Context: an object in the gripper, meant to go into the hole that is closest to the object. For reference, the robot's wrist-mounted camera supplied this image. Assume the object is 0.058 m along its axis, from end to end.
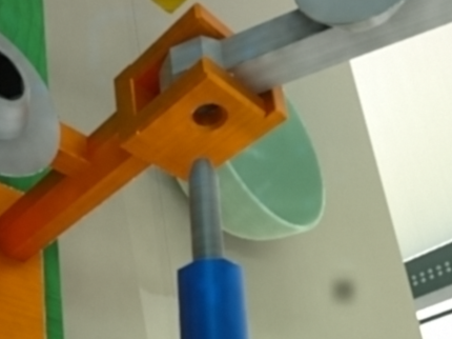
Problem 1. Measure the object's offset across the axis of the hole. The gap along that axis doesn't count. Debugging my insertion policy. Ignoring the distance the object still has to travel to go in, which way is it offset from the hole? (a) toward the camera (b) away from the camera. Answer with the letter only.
a
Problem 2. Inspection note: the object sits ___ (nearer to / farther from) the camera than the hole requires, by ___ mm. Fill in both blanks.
Nearer to, 2 mm
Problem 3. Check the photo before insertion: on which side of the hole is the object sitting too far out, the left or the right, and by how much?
The left, 3 mm
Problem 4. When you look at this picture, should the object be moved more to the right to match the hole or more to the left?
right
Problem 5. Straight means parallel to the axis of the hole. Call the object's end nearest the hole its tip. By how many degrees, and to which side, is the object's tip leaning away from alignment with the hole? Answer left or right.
3 degrees, right
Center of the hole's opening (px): x=208, y=117
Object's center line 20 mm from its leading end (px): x=207, y=252
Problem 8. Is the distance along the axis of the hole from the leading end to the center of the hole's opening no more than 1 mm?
No
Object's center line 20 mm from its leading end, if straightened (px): x=213, y=252
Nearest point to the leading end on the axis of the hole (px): x=215, y=165
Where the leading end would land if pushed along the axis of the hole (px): x=195, y=114
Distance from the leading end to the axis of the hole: 3 mm
